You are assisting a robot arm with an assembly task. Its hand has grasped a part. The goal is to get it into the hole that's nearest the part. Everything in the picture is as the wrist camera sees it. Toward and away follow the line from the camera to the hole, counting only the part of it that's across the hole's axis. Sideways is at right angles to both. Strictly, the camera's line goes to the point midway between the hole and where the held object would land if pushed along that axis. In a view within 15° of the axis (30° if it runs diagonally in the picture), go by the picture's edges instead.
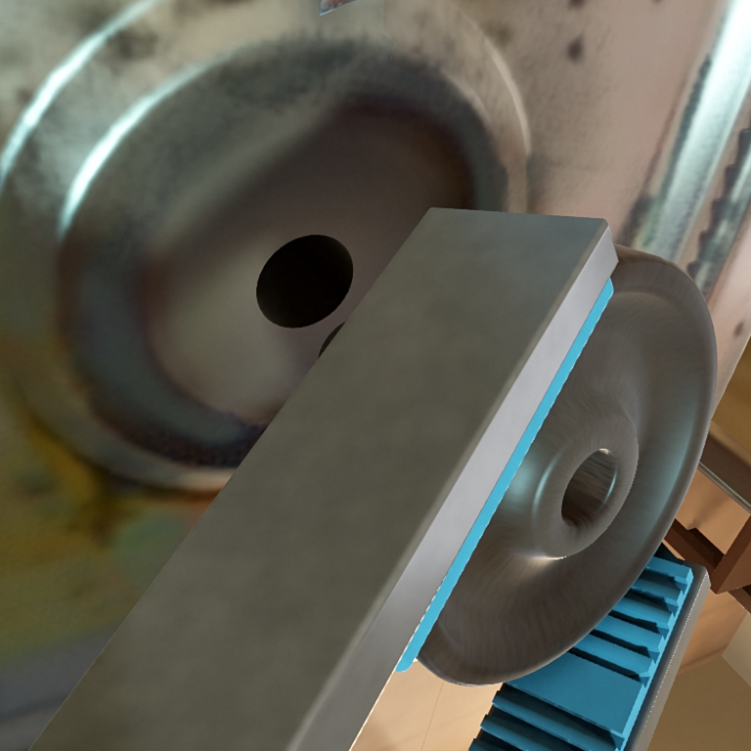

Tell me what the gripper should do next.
Swing the part's back end 15° left and 3° away from the camera, pivoting on its leading end. Shift the part 0.28 cm right. Then slide it straight in.

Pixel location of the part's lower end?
(347, 355)

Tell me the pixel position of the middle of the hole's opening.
(305, 282)

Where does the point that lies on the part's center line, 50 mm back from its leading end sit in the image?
(568, 478)

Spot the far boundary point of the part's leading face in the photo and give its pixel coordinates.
(367, 378)

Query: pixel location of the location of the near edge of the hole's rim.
(278, 248)

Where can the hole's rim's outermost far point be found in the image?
(331, 313)

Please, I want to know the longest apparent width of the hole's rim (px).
106 px

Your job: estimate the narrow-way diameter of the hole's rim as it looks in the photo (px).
83 px

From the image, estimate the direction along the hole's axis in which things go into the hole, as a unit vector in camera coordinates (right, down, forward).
[-0.47, -0.56, 0.68]

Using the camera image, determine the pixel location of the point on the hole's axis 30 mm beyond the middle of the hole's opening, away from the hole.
(375, 365)

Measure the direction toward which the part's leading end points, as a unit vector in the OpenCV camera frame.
[-0.63, -0.35, 0.70]

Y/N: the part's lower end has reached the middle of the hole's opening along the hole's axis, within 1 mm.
No

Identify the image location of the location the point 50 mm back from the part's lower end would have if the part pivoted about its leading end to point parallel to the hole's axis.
(509, 553)

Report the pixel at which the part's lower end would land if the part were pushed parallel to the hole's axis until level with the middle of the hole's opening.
(290, 286)

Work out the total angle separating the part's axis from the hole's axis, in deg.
15°
